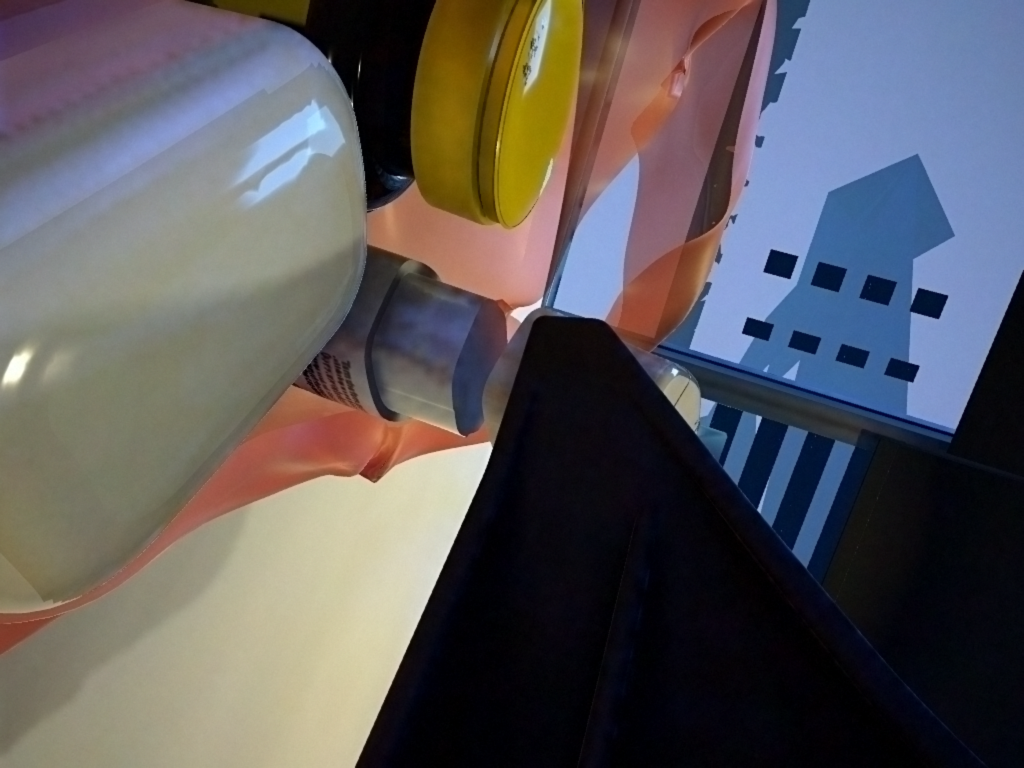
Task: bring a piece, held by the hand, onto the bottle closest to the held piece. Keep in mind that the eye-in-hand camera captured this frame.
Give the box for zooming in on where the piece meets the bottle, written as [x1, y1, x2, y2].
[340, 210, 660, 530]
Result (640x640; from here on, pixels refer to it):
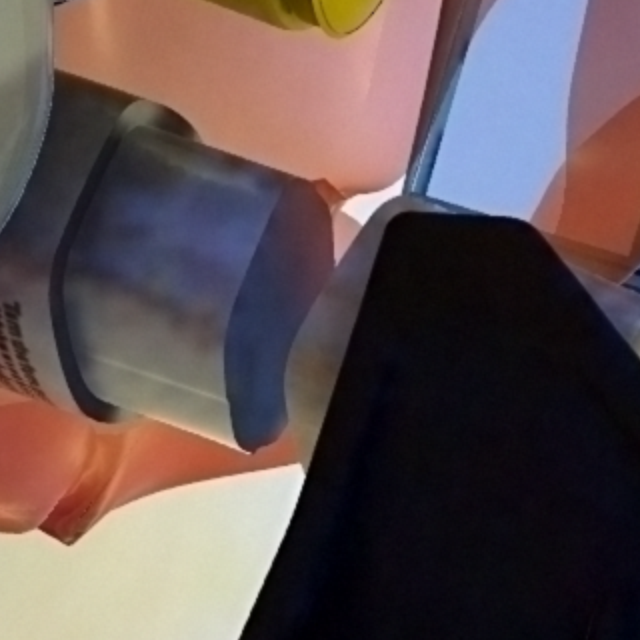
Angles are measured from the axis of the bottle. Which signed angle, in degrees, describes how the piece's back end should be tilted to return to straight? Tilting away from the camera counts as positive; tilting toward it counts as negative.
+17°
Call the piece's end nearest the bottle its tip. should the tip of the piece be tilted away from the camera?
no
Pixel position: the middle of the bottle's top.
[284, 324]
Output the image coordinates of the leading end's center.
[404, 372]
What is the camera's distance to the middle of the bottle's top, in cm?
13.1 cm
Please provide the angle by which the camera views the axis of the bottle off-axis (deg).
77 degrees
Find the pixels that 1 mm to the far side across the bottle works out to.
2.3
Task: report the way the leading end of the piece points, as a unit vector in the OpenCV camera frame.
[-0.80, -0.39, 0.46]
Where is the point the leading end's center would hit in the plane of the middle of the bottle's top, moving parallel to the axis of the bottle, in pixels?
[287, 332]
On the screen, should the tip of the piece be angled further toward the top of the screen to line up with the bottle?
No
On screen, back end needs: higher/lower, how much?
Higher, 6°
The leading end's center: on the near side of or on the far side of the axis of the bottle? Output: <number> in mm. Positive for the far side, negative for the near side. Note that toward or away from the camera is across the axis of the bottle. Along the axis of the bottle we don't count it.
2.0
